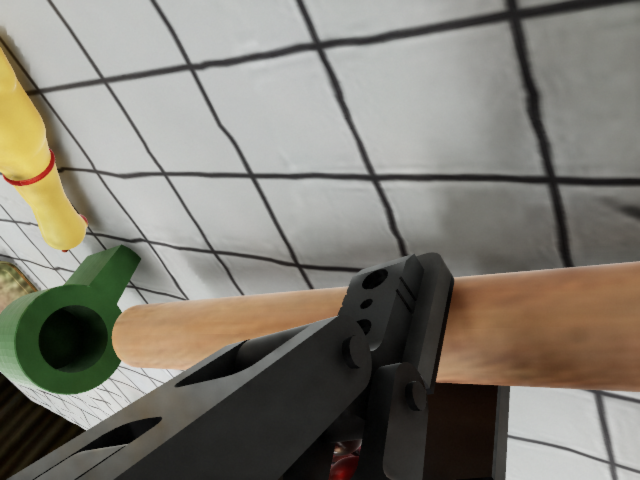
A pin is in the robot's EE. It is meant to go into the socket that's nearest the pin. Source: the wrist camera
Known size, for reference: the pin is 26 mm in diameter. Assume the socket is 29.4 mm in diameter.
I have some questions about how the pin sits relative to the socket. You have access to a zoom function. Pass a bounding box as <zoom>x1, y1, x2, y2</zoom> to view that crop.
<zoom>0, 150, 330, 480</zoom>
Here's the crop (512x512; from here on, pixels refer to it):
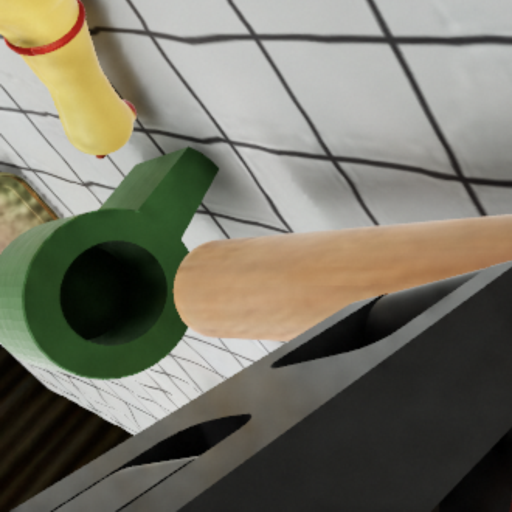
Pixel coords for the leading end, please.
(217, 288)
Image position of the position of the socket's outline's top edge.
(117, 240)
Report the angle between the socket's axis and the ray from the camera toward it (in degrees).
16°
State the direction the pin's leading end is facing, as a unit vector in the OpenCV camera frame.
[-0.71, 0.12, 0.70]
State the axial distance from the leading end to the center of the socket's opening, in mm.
31.1 mm
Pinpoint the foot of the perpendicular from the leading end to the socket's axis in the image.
(152, 292)
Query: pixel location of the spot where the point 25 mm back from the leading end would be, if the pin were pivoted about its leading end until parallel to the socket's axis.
(256, 287)
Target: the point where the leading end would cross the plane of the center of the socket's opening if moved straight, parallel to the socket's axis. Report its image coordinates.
(176, 289)
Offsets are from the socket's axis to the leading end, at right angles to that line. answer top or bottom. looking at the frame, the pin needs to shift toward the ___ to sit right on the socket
bottom
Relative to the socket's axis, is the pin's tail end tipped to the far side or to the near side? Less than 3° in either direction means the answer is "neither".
Far side
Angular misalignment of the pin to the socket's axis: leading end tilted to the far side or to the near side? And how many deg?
Near side, 7°
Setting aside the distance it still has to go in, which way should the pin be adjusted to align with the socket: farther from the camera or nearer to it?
Nearer
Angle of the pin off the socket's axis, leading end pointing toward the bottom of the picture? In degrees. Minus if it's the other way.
0
